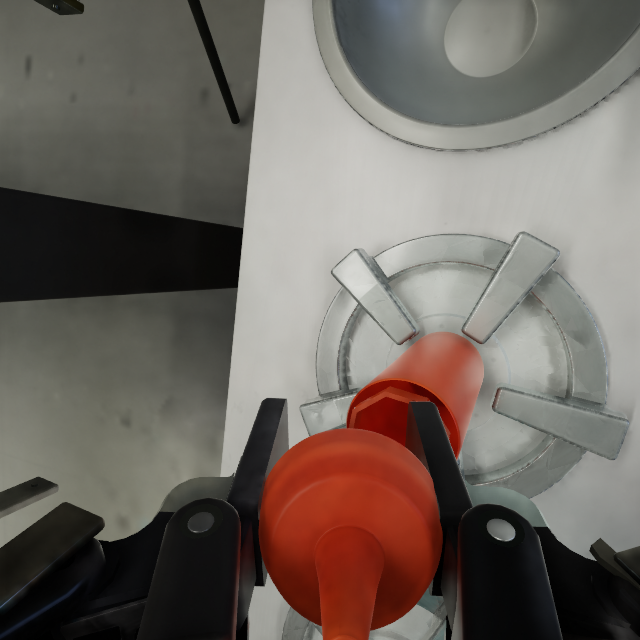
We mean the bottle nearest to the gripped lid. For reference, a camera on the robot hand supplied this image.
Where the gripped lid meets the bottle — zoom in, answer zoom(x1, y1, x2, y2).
zoom(210, 290, 560, 640)
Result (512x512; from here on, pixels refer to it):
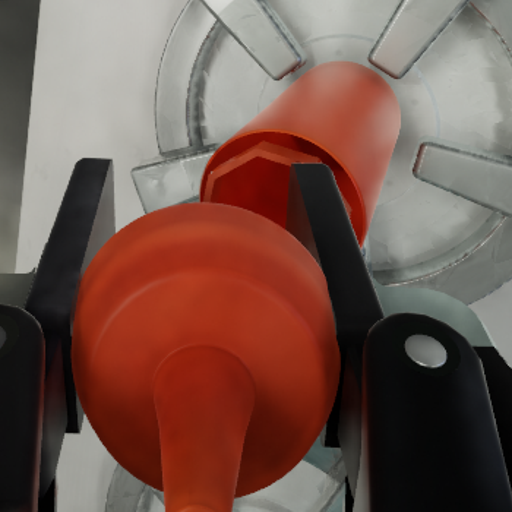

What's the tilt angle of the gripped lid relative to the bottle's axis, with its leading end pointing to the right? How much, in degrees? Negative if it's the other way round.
-20

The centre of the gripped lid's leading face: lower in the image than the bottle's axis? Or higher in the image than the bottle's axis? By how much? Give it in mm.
lower, 0.2 mm

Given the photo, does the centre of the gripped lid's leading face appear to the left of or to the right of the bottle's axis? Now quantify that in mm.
right, 0.5 mm

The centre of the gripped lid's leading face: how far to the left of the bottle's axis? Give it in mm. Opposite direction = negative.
-0.5
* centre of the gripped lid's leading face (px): (203, 330)
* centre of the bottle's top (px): (268, 223)
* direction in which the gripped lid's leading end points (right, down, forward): [0.05, -0.06, 1.00]
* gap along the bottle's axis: 40.4 mm
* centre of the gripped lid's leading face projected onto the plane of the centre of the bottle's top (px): (271, 225)
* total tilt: 20°
